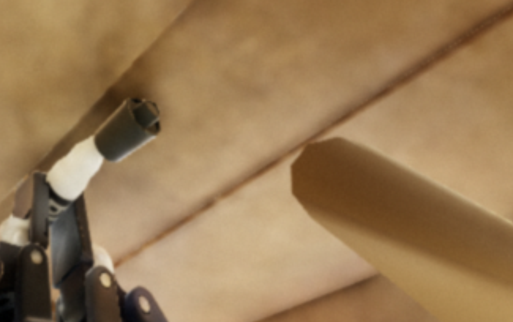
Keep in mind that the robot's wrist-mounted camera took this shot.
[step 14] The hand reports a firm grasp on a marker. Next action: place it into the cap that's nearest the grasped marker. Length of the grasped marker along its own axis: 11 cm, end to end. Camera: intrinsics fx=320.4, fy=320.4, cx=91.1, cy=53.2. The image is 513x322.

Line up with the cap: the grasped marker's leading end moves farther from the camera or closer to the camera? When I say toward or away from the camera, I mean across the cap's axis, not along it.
Closer

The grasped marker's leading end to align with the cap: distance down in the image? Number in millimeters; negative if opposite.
3.3

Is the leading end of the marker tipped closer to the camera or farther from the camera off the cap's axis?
Farther

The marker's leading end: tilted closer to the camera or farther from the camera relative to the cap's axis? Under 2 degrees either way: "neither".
Farther

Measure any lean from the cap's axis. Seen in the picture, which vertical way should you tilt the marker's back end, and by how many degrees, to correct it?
Up, 6.7°
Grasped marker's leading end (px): (100, 141)
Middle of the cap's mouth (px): (107, 146)
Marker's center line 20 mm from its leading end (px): (74, 171)
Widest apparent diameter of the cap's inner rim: 35 px
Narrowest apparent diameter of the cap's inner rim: 20 px
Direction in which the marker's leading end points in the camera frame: [0.59, -0.75, -0.29]
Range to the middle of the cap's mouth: 14.2 cm
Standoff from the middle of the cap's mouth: 2.7 mm
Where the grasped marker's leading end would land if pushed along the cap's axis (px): (104, 138)
